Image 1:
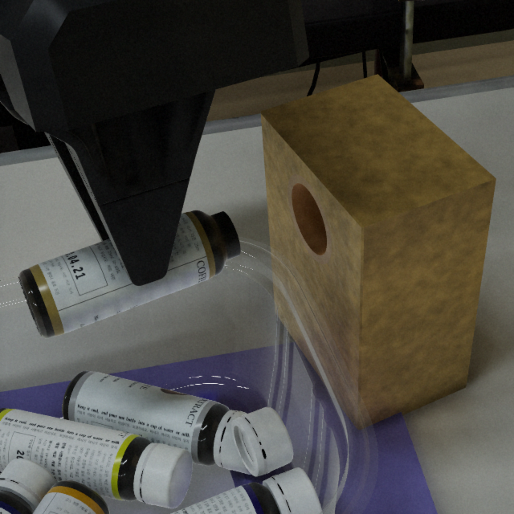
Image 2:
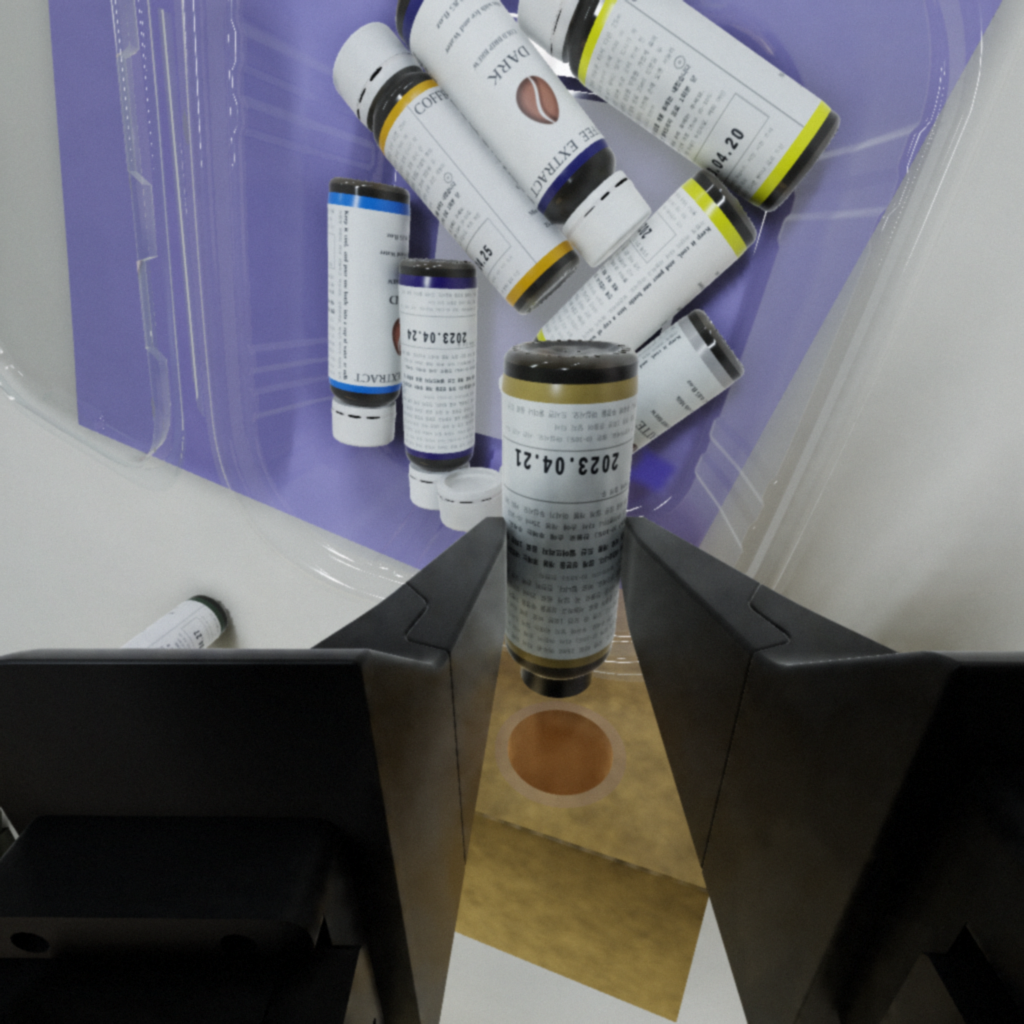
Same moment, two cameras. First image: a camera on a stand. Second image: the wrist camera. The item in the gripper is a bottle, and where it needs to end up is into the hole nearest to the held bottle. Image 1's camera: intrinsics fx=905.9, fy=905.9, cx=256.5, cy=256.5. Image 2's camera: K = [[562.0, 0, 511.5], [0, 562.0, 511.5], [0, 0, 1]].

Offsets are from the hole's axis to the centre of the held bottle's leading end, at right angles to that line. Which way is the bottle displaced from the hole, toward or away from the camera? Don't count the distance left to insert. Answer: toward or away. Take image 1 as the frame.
toward
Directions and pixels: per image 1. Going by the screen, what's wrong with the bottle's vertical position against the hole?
It's high
